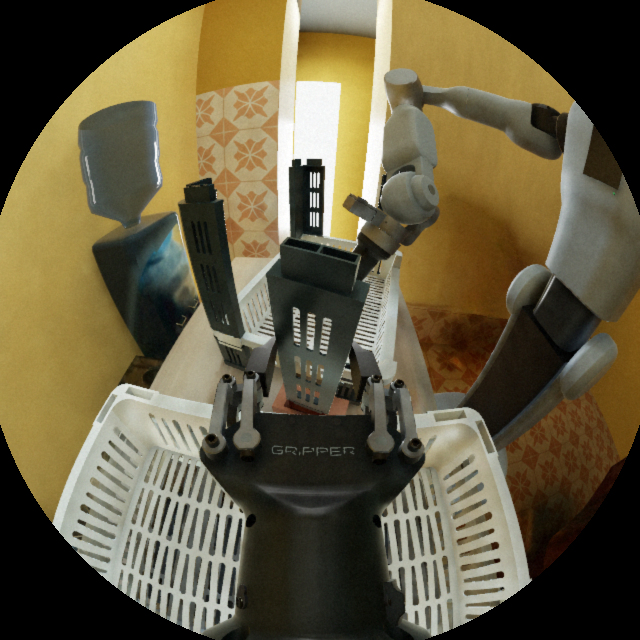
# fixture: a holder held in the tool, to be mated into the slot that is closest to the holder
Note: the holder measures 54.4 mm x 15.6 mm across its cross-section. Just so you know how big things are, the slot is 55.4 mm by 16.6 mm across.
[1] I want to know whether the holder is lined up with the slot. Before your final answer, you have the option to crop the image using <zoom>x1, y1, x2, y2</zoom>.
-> <zoom>220, 260, 400, 440</zoom>
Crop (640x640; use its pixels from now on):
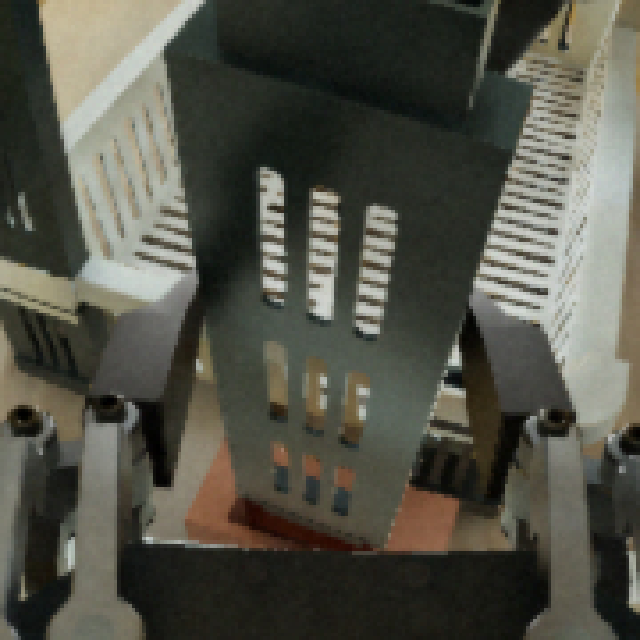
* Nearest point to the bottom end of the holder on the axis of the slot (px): [303, 517]

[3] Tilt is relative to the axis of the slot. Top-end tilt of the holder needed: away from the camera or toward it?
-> The top end needs tilting 10° away from the camera.

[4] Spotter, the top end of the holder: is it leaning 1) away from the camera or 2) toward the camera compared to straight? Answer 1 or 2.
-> 2
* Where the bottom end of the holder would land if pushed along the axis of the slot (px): [316, 526]
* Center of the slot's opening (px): [303, 525]
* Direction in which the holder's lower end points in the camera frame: [-0.06, 0.63, 0.78]
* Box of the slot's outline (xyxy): [225, 485, 381, 565]

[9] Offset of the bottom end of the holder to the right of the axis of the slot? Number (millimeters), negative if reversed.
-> +4.6

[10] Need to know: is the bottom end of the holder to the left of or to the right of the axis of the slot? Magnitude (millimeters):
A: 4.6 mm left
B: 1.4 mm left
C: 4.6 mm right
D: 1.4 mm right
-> C
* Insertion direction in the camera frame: [-0.05, 0.75, 0.66]
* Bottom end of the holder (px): [316, 518]
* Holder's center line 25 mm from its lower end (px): [317, 496]

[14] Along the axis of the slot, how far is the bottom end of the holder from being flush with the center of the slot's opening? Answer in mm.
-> Unclear from this far: roughly 0 to 28 mm. A closer look would help.
